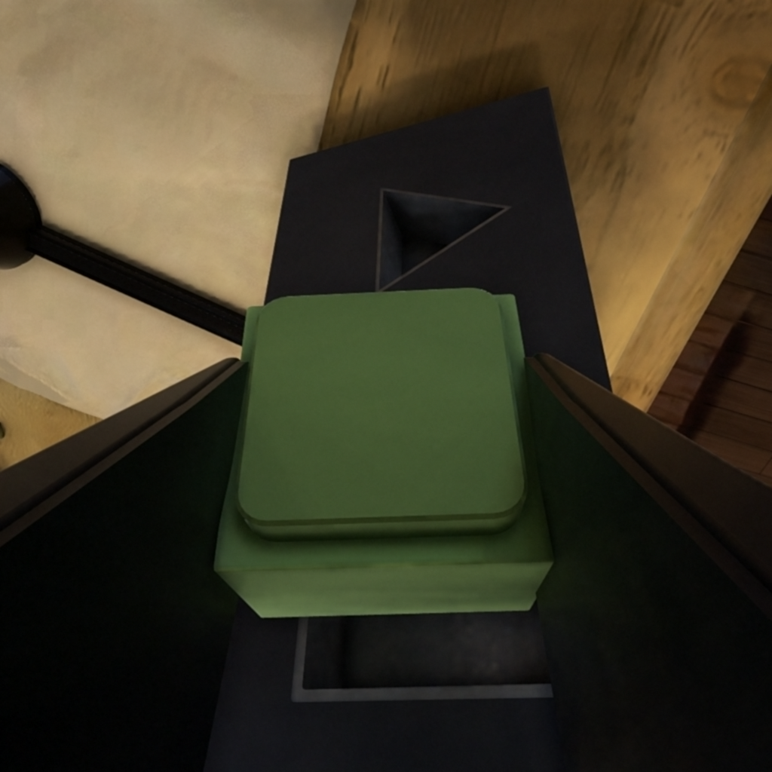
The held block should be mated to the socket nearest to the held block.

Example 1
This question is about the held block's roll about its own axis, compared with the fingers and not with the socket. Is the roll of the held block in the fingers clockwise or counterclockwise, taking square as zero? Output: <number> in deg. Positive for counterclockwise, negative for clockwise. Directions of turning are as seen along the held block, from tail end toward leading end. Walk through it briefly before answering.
Across its leading end, its midline runs from (269, 492) to (513, 484)
Square in the fingers, that would run from (270, 489) to (514, 487)
So it's rolled about 2° counterclockwise
Final answer: 2
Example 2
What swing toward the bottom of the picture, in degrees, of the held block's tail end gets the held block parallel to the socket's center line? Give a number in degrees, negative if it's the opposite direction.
-2
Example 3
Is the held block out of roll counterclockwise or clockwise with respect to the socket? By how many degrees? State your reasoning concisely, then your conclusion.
Across its leading end, its midline runs from (269, 492) to (513, 484)
Matched to the socket, that would run from (270, 488) to (514, 488)
So it's rolled about 2° counterclockwise
Final answer: 2° counterclockwise
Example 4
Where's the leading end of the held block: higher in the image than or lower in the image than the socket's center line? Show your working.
Leading end at (390, 488), socket at (422, 555)
Gap along the axis ≈ 15.7 mm
Pushed straight in, it lands at (423, 531)
Its miss has a component of 24.0 px toward the top of the picture
Scale that way ≈ 6.5 px/mm
Offset = 24.0 / 6.5 = 3.7 mm
Final answer: Higher
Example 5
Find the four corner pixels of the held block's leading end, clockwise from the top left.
(279, 390), (500, 381), (530, 610), (258, 618)
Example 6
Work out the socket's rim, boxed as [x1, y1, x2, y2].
[300, 434, 562, 689]
